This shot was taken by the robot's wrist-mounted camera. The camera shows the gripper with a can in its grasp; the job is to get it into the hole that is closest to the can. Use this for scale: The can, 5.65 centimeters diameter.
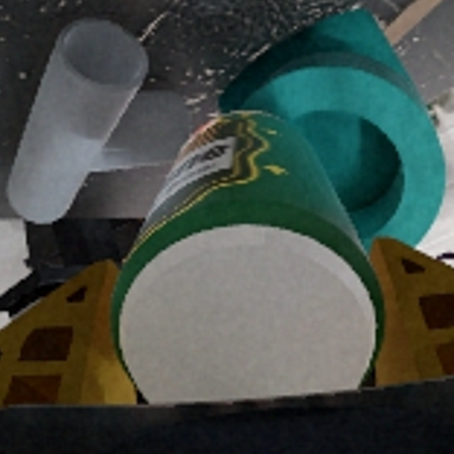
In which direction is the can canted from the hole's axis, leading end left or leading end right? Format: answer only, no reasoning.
left

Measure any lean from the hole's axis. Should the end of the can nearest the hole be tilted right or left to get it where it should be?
right

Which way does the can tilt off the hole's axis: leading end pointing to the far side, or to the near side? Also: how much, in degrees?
far side, 10°
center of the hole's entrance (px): (330, 181)
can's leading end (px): (247, 174)
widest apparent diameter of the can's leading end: 130 px
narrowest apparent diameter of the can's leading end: 124 px
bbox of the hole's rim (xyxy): [258, 109, 404, 245]
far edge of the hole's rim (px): (304, 239)
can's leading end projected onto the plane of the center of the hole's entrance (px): (251, 168)
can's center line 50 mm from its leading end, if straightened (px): (212, 233)
